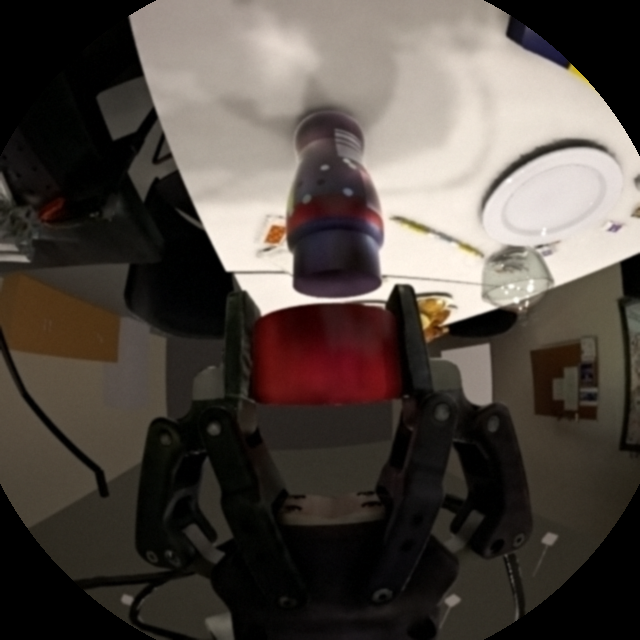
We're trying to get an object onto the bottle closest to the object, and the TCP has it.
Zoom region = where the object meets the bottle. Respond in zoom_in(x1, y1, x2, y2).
zoom_in(170, 200, 480, 510)
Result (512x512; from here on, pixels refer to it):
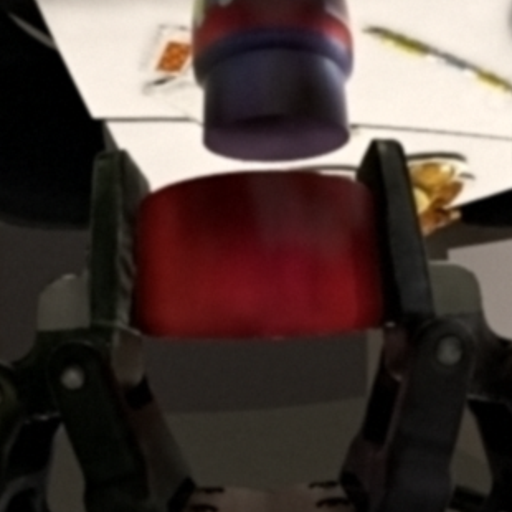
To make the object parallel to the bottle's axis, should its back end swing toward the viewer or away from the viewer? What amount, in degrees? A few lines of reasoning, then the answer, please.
If it were straight, the object would be seen about 81° from end-on
It's seen about 75° from end-on
Its back end leans 81 - 75 = 6° toward the viewer, so its leading end points away from the viewer
So: Away, 6°
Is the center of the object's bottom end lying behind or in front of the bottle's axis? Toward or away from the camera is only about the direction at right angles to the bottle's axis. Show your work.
Leading end at (254, 210), bottle at (276, 143)
Gap along the axis ≈ 22.0 mm
Pushed straight on, it lands at (251, 117)
Its miss has a component of 26.7 px toward the viewer
Scale that way ≈ 1.33 px/mm
Offset = 26.7 / 1.33 = 20.1 mm
So: In front
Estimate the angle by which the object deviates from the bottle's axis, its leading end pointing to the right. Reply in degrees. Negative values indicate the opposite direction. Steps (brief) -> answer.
Leading end at (254, 210)
20 mm back along its center line: (257, 300)
If it were straight, that would be at (257, 300)
The difference has a component of 0.3 px to the right
At about 4.65 px/mm, that's 0.3 / 4.65 = 0.1 mm
Its back end leans asin(0.1 / 20) = 0° that way
So: 0
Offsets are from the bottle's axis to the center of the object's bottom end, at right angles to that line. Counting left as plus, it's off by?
6.2 mm
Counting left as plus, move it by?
-6.2 mm
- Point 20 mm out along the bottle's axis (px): (280, 213)
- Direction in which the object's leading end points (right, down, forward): [-0.03, -0.96, 0.29]
